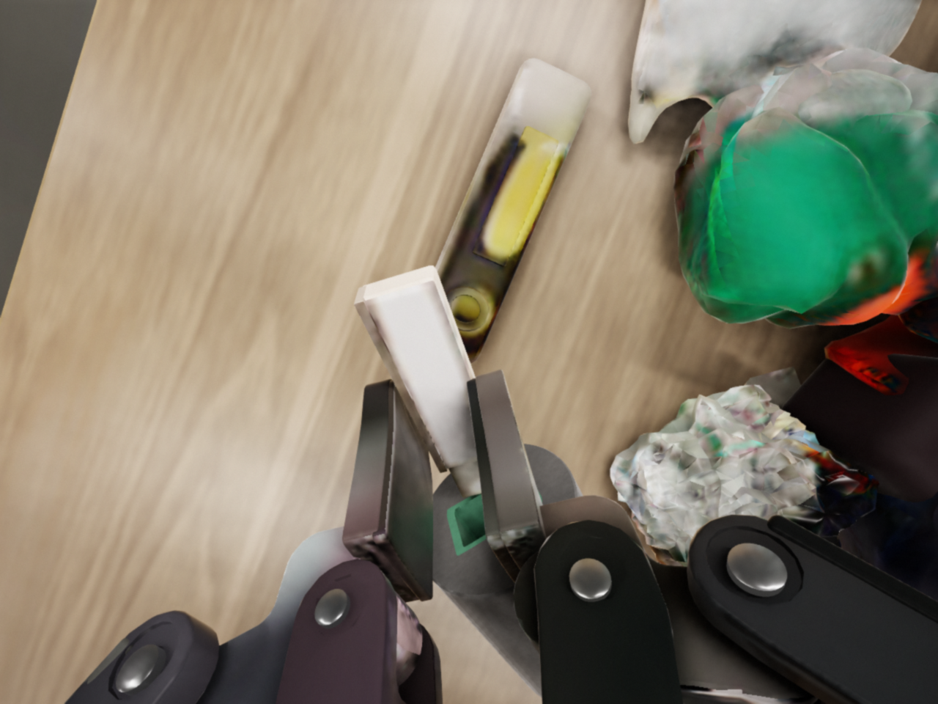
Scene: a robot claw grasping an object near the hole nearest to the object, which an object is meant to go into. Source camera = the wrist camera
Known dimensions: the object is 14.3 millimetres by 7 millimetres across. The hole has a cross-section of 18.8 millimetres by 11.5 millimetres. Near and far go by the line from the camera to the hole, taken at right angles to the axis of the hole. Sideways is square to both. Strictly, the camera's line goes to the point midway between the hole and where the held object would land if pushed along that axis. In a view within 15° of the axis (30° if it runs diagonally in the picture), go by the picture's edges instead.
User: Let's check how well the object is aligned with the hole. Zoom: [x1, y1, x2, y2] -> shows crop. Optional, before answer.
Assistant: [330, 330, 610, 610]
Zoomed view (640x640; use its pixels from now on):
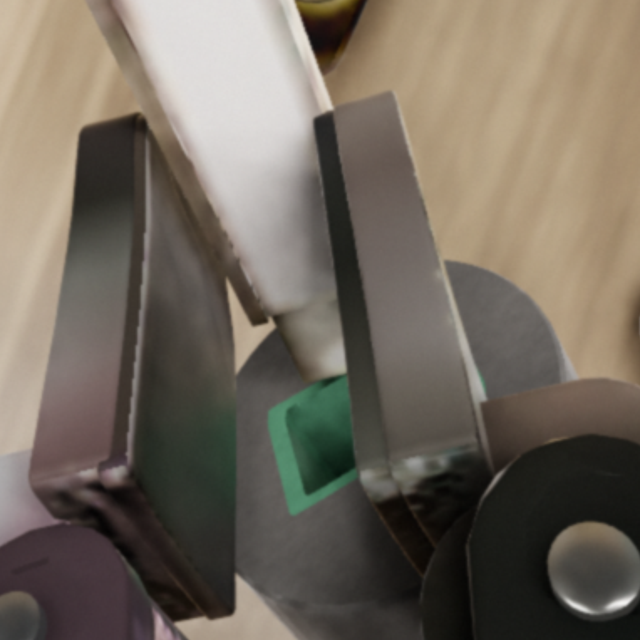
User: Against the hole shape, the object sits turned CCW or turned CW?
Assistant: CW
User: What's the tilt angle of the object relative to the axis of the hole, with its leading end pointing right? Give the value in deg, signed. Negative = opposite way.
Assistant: -7
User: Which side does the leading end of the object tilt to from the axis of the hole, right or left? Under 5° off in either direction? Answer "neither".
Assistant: left
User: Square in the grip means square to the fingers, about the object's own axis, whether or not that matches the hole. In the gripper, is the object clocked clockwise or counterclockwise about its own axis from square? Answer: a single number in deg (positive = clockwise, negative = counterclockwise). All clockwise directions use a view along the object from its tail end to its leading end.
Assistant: 0
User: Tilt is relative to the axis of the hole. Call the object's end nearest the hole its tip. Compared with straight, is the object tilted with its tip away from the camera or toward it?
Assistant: It's tilted with its tip away from the camera.
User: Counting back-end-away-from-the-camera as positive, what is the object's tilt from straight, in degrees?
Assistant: -9 degrees
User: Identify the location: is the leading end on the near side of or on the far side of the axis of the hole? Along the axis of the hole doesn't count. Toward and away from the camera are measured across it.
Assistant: far side
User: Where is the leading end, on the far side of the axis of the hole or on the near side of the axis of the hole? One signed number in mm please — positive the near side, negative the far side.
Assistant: -6.4
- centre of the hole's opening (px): (372, 407)
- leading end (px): (352, 355)
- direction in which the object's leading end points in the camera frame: [0.28, 0.78, 0.57]
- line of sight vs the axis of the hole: 44°
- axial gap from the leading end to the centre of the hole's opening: 1.2 mm
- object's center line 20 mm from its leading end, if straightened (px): (267, 228)
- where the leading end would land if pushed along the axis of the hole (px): (357, 362)
